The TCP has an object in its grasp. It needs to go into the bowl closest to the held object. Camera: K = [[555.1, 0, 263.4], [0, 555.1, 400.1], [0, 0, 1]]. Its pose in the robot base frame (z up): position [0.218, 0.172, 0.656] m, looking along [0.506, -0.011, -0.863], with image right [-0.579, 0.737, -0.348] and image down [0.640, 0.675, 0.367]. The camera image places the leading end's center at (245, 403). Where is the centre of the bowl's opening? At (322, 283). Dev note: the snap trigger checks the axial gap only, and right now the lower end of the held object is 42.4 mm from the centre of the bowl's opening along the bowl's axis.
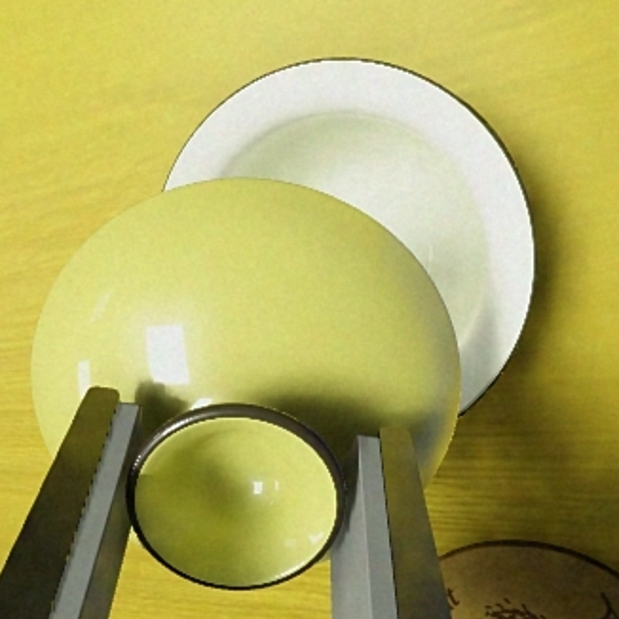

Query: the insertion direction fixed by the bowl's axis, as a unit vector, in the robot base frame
[0.00, 0.00, -1.00]
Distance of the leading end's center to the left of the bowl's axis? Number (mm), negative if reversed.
2.3
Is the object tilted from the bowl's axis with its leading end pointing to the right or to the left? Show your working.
Leading end at (245, 403)
30 mm back along its center line: (236, 499)
If it were straight, that would be at (160, 487)
The difference has a component of 70.8 px to the right
At about 6.99 px/mm, that's 70.8 / 6.99 = 10.1 mm
Its rear end leans asin(10.1 / 30) = 20° that way, so its leading end points to the left
Answer: Left
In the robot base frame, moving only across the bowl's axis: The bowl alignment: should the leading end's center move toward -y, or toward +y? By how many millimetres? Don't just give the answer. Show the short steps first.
Move to the right ≈ 2.3 mm, along [-0.62, 0.79, 0.00]
Move toward the bottom of the picture ≈ -13.9 mm, along [0.79, 0.62, 0.00]
y: 2.3 × 0.79 + -13.9 × 0.62 = -6.8 mm
Answer: 6.8 mm -y
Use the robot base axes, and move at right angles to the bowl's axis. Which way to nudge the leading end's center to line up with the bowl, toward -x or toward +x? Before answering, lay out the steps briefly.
Move to the right ≈ 2.3 mm, along [-0.62, 0.79, 0.00]
Move toward the bottom of the picture ≈ -13.9 mm, along [0.79, 0.62, 0.00]
x: 2.3 × -0.62 + -13.9 × 0.79 = -12.4 mm
Answer: -x
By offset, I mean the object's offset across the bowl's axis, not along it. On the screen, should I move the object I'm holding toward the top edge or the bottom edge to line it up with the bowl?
top
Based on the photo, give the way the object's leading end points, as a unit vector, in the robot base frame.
[0.19, -0.28, -0.94]
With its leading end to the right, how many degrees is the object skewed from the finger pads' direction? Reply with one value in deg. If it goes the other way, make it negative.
1
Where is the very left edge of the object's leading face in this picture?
(36, 404)
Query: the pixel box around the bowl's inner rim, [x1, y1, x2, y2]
[160, 74, 523, 448]
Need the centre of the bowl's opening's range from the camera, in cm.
13.4 cm
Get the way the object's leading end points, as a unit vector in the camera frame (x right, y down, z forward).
[0.01, -0.41, 0.91]
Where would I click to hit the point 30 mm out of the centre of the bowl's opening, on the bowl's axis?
(281, 312)
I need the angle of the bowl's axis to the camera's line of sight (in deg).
18
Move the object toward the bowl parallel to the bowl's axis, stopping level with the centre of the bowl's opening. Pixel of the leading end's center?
(310, 339)
